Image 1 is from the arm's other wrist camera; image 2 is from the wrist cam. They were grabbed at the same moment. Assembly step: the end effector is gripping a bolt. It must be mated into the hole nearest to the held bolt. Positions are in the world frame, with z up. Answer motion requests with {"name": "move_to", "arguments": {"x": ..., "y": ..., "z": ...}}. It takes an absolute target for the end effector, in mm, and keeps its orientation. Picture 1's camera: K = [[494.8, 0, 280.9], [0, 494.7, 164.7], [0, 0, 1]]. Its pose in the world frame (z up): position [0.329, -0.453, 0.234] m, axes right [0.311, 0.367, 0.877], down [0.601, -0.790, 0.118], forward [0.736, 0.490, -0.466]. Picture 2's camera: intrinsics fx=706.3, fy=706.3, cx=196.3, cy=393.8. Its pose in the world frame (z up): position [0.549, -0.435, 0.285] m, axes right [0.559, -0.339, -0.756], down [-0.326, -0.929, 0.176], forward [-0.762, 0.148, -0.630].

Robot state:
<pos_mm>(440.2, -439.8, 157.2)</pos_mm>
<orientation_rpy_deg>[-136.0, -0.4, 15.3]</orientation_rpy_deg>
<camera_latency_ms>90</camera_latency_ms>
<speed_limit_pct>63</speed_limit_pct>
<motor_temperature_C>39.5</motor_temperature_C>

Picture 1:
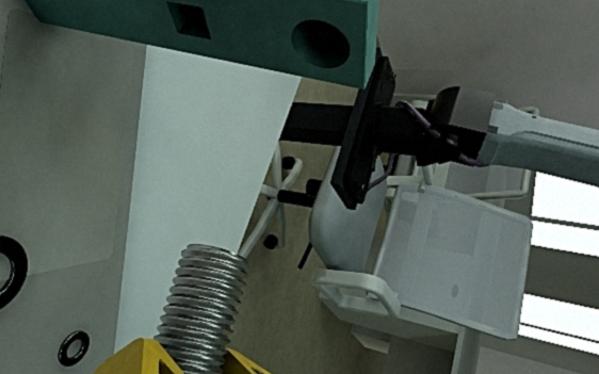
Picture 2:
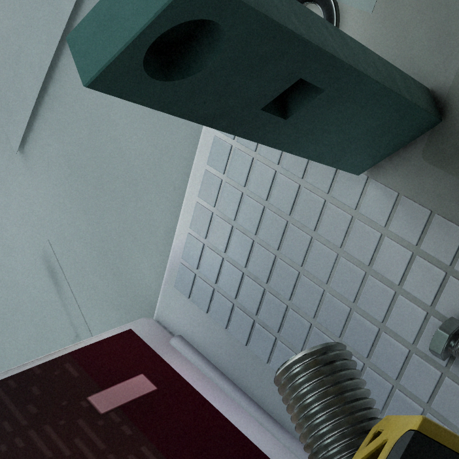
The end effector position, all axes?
(440.2, -439.8, 157.2)

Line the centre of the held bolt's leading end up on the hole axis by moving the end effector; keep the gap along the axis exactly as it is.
{"name": "move_to", "arguments": {"x": 439.6, "y": -439.8, "z": 157.3}}
